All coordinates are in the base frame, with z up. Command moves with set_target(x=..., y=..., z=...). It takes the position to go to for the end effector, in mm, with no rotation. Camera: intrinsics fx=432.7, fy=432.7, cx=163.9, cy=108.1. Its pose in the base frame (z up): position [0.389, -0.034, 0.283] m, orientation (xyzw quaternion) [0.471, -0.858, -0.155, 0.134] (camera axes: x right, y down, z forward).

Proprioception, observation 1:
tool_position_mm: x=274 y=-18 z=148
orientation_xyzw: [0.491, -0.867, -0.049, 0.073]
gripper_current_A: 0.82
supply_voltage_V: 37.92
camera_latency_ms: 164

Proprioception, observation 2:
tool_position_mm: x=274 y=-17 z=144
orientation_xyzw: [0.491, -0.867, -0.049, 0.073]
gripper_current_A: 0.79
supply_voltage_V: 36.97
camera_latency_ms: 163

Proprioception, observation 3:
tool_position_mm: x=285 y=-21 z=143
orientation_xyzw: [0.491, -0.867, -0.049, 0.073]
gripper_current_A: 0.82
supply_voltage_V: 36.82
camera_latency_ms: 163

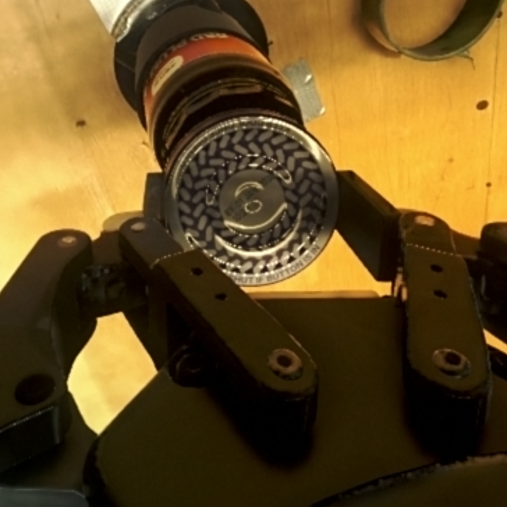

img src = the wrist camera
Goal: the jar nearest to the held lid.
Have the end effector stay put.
set_target(x=285, y=-21, z=143)
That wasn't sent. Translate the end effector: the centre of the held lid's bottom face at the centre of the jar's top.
set_target(x=291, y=-25, z=129)
